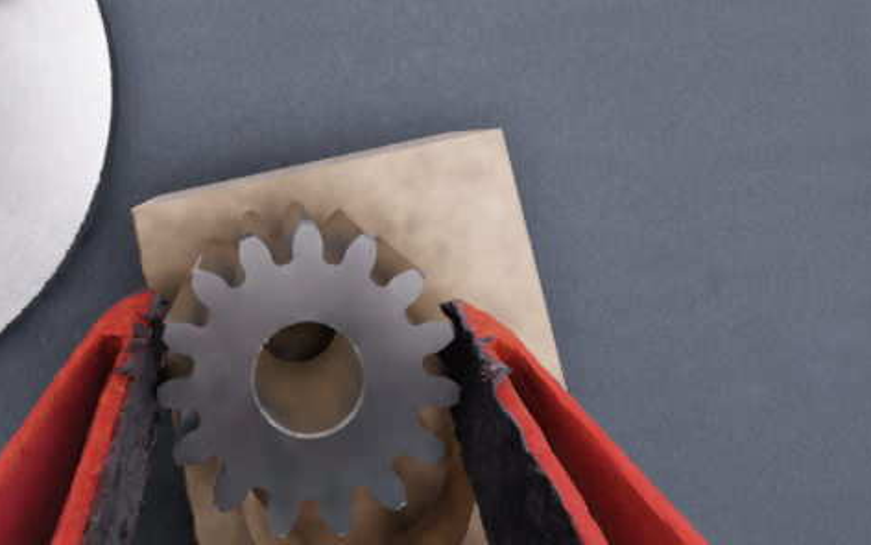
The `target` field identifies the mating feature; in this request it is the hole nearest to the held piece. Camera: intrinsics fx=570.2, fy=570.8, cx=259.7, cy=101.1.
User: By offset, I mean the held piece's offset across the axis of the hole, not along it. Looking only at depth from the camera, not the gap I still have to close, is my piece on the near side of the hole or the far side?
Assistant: It's on the near side.
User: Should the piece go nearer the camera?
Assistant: No
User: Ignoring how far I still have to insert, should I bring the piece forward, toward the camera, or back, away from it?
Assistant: I should bring it back.
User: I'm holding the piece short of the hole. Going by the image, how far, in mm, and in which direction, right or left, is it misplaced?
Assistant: 3.4 mm, left
